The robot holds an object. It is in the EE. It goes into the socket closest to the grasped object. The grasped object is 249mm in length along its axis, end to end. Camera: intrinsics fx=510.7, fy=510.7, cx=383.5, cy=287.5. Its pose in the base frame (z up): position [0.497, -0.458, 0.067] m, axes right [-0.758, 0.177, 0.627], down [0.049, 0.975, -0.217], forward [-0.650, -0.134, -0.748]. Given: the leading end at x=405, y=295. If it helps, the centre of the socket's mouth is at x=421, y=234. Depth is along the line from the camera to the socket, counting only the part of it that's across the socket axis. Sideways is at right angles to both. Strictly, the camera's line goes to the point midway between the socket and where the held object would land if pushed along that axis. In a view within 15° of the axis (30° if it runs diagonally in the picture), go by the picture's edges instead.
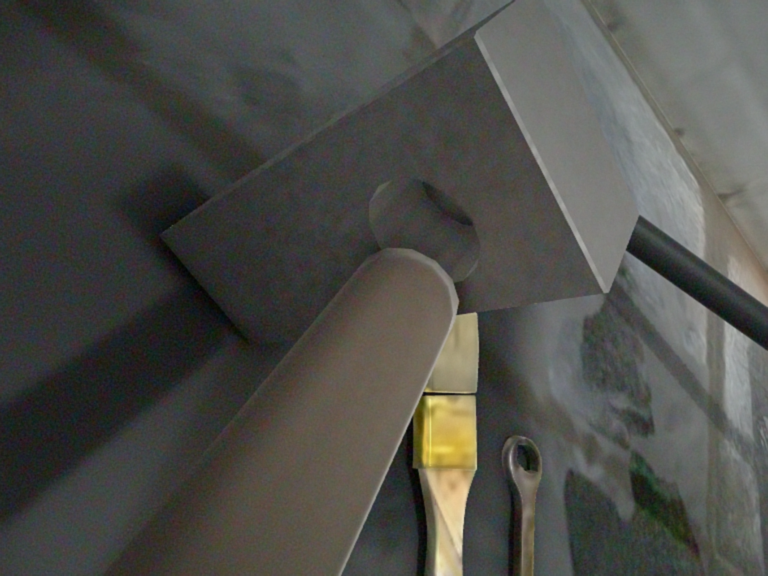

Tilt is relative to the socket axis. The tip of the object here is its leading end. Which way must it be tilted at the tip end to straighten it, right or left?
right
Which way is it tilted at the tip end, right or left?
left
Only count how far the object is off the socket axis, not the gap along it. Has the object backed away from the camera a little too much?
Yes
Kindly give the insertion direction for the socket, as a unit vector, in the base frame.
[-0.81, -0.59, 0.00]
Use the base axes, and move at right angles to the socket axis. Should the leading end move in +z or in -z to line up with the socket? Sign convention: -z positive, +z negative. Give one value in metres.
-0.013
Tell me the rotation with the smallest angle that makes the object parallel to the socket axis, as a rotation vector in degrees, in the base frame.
[-9, 12, 1]
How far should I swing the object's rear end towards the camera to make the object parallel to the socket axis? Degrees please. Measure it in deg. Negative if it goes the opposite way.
-14
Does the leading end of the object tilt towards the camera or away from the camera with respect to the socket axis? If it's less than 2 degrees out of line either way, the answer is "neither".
Away
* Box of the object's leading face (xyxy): [356, 247, 458, 338]
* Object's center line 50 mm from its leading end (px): x=310, y=462
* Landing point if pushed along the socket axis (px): x=412, y=287
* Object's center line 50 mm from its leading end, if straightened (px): x=270, y=469
